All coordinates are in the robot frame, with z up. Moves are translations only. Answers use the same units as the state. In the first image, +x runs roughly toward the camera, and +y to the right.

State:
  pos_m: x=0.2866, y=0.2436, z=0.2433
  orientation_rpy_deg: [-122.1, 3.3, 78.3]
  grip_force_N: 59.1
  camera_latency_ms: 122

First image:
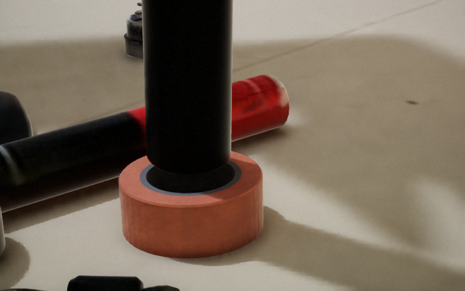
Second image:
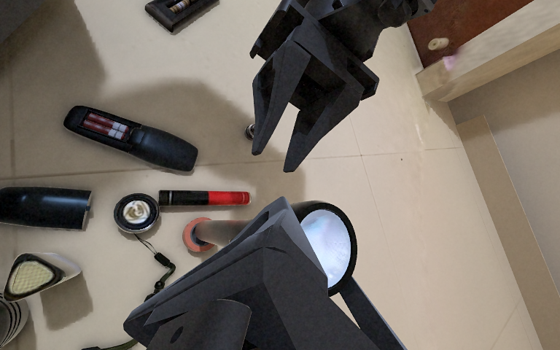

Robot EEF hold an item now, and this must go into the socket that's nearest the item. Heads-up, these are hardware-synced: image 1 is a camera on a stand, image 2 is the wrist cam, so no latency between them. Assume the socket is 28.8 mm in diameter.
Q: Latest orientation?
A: [-122.1, 3.3, 78.3]
